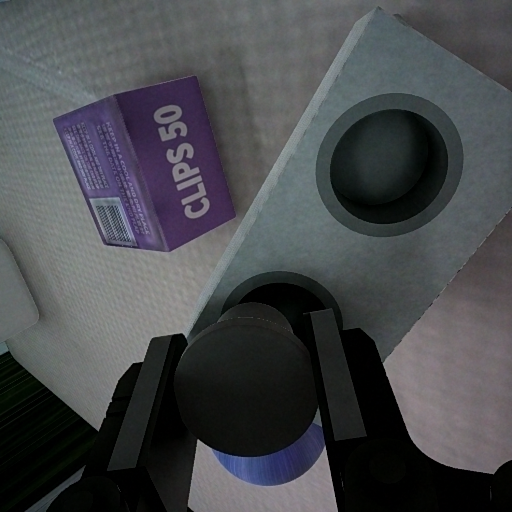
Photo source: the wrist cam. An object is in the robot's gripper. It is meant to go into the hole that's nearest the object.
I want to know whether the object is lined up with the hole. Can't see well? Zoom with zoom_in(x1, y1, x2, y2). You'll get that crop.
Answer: zoom_in(130, 190, 380, 440)
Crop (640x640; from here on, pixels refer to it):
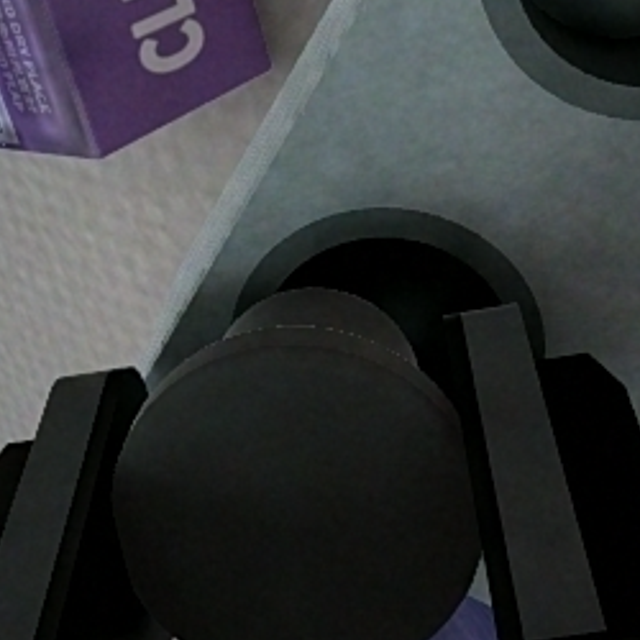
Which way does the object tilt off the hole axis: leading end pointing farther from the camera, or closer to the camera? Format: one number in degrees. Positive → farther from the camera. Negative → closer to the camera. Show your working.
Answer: Leading end at x=316, y=380
20 mm back along its center line: x=302, y=479
If it were straight, that would be at x=296, y=507
The difference has a component of 27.4 px closer to the camera
At about 9.39 px/mm, that's 27.4 / 9.39 = 2.9 mm
Its tail end leans asin(2.9 / 20) = 8° that way, so its leading end points farther from the camera
So: 8
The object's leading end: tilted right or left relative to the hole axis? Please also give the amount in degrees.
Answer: left, 1°
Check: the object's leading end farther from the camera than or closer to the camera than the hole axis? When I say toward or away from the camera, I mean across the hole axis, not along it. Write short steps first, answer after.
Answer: Leading end at x=316, y=380, hole at x=385, y=350
Gap along the axis ≈ 2.0 mm
Pushed straight in, it lands at x=318, y=370
Its miss has a component of 27.2 px farther from the camera
Scale that way ≈ 8.29 px/mm
Offset = 27.2 / 8.29 = 3.3 mm
So: farther
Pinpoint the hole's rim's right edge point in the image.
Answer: x=511, y=364
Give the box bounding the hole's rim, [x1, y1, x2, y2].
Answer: [261, 237, 512, 454]
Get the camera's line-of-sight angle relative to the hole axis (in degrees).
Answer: 31°
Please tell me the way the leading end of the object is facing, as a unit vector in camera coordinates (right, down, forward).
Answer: [0.06, -0.25, 0.97]
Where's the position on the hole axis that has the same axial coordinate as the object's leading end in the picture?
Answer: x=385, y=361
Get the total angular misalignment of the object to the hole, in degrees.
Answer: 8°
